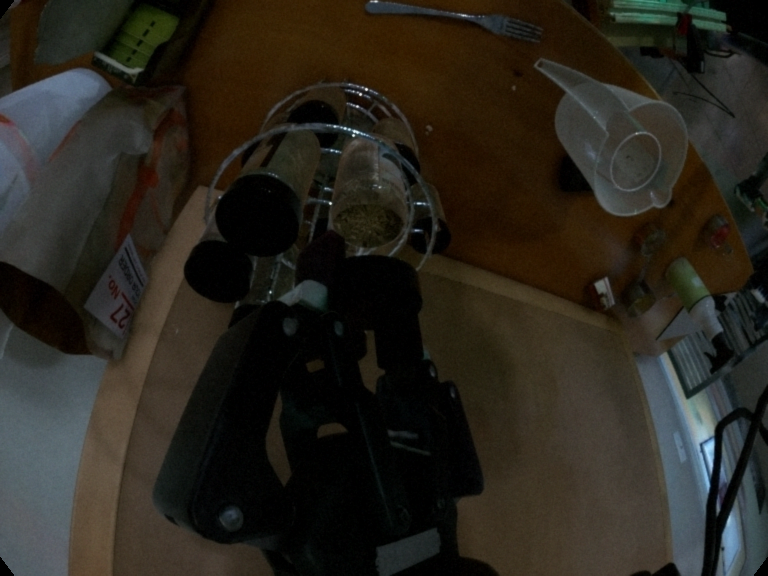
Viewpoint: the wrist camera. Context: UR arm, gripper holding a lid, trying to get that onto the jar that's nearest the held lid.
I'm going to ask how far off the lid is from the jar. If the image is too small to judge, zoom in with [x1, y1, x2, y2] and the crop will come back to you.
[240, 160, 440, 360]
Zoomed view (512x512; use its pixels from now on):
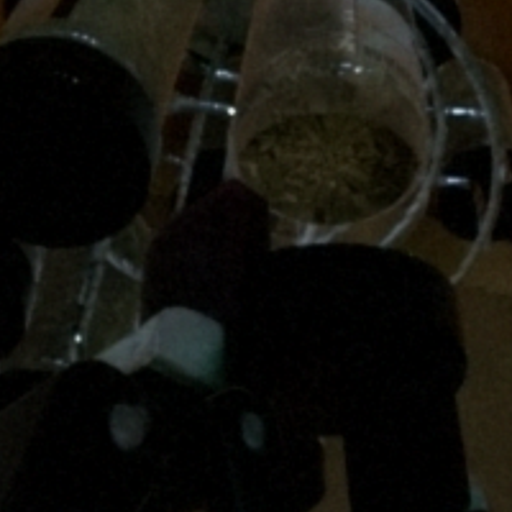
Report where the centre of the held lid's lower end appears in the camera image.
[327, 319]
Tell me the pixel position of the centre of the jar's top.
[329, 159]
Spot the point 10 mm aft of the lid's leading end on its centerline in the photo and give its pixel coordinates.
[330, 372]
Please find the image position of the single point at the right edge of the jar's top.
[418, 161]
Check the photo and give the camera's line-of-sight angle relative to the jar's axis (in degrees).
37
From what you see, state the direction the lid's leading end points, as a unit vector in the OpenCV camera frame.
[-0.07, -0.87, 0.49]
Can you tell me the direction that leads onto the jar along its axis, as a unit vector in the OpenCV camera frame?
[-0.02, -0.75, 0.66]
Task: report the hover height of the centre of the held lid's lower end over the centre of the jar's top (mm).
44.8
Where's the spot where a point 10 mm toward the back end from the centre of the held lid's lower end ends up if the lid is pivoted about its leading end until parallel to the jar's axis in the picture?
[326, 366]
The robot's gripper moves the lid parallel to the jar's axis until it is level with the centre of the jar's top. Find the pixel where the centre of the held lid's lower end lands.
[330, 158]
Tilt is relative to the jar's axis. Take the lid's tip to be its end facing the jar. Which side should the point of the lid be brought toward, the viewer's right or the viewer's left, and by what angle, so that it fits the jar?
The viewer's right, 3°
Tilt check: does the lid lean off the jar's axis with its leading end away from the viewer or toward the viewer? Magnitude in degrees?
12° toward
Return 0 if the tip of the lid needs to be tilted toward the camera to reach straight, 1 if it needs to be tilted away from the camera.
1
